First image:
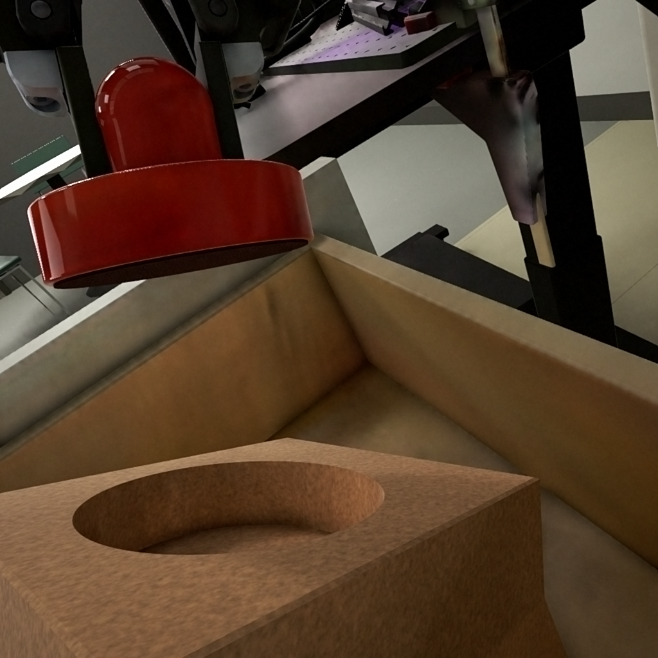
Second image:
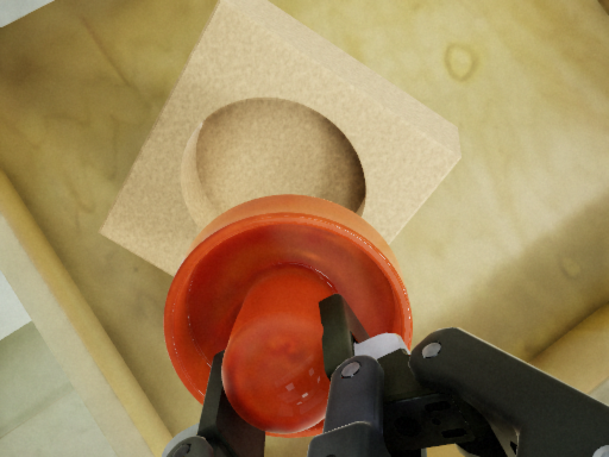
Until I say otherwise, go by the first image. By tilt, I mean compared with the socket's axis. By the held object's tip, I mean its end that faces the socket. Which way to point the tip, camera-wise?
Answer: Toward the camera.

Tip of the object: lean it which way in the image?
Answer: Left

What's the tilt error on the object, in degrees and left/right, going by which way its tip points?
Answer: 11° right

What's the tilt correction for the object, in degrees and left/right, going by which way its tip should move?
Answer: 11° left

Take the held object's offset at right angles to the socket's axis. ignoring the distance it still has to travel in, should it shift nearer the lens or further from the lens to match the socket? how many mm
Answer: nearer the lens, 17.6 mm

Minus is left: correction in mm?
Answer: 11.9 mm

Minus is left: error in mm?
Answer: -11.9 mm
